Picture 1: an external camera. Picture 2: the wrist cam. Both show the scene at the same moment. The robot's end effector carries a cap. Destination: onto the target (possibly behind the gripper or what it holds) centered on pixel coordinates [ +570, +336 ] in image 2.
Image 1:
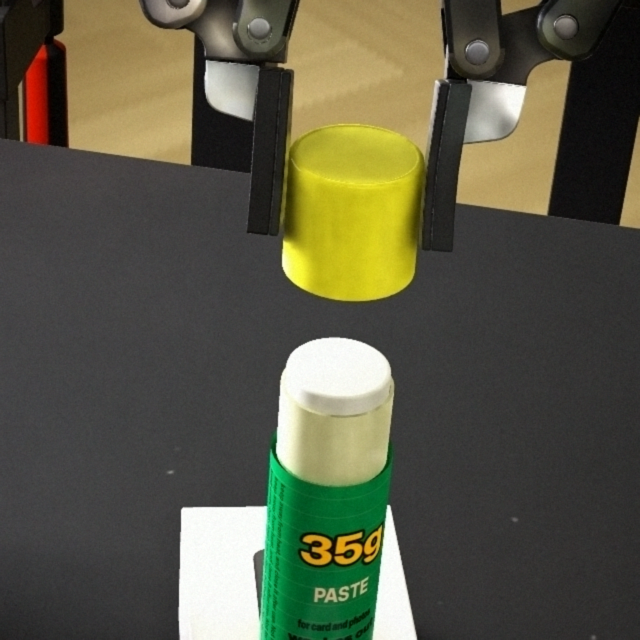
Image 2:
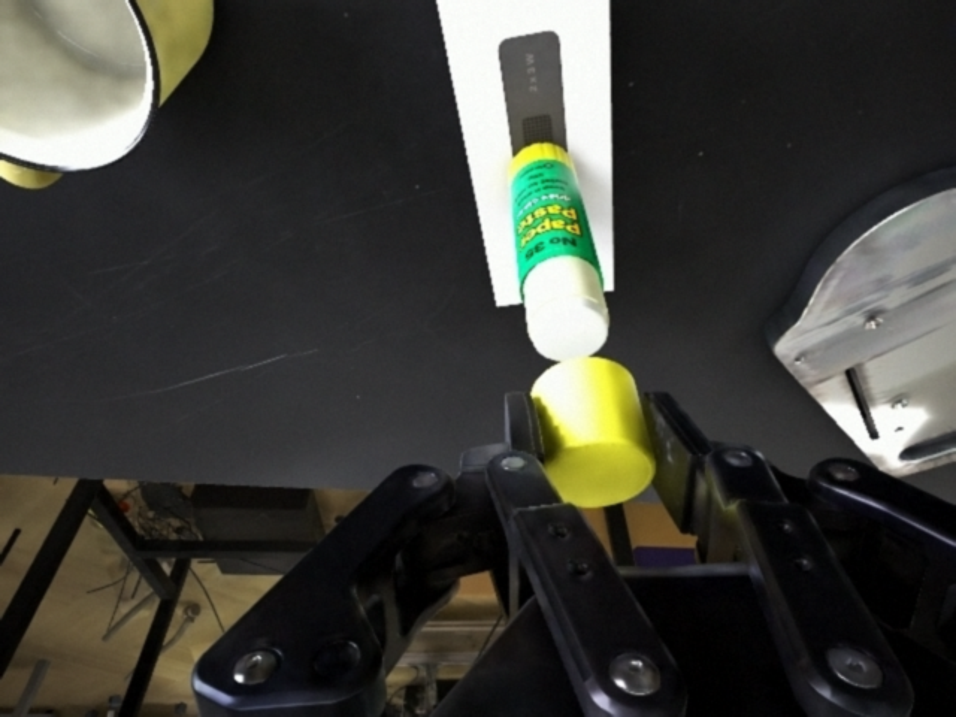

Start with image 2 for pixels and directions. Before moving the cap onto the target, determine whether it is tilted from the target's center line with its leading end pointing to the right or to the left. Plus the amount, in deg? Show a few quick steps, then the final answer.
Leading end at (582, 394)
20 mm back along its center line: (592, 448)
If it were straight, that would be at (592, 450)
The difference has a component of 0.2 px to the left
At about 3.78 px/mm, that's 0.2 / 3.78 = 0.1 mm
Its rear end leans asin(0.1 / 20) = 0° that way
Answer: 0 degrees
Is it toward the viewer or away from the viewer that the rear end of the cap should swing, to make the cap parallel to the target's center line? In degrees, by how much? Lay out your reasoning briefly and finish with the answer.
Leading end at (582, 394)
20 mm back along its center line: (592, 448)
If it were straight, that would be at (592, 450)
The difference has a component of 1.2 px toward the viewer
At about 2.21 px/mm, that's 1.2 / 2.21 = 0.5 mm
Its rear end leans asin(0.5 / 20) = 1° that way, so its leading end points away from the viewer
Answer: Away, 1 degree
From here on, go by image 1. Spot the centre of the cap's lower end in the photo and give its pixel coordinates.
(348, 266)
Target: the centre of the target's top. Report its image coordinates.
(339, 366)
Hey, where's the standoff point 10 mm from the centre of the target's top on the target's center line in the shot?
(342, 331)
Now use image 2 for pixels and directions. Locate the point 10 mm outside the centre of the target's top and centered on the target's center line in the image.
(574, 357)
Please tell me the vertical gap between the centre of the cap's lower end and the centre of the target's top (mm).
27.0 mm
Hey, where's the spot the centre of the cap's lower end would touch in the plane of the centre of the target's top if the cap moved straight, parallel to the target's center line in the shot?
(571, 332)
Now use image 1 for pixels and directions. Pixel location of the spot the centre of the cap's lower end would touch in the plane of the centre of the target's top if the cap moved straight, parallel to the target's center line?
(340, 362)
